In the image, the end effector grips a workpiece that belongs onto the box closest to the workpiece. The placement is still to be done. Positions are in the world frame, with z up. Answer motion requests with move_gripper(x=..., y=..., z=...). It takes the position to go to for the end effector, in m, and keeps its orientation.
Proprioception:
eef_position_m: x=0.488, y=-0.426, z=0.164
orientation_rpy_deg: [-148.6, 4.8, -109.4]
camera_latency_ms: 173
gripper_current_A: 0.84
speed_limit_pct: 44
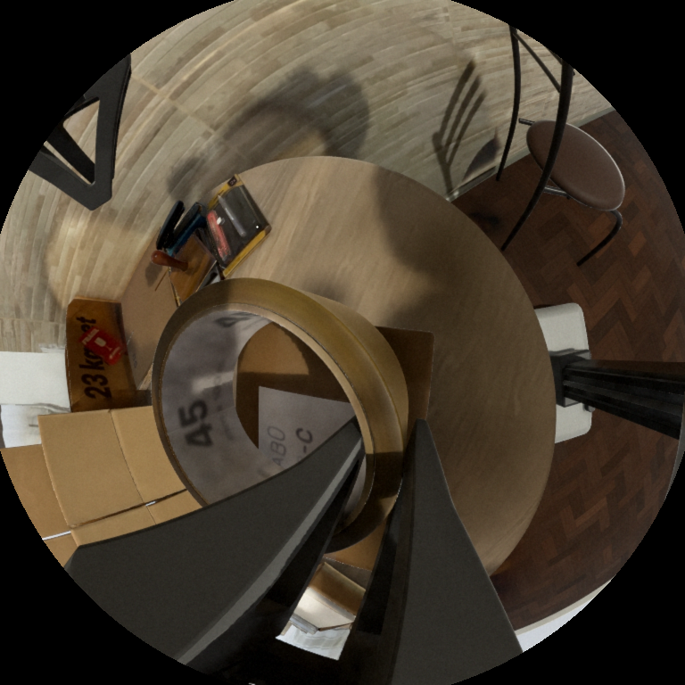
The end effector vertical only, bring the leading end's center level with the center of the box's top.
move_gripper(x=0.488, y=-0.426, z=0.148)
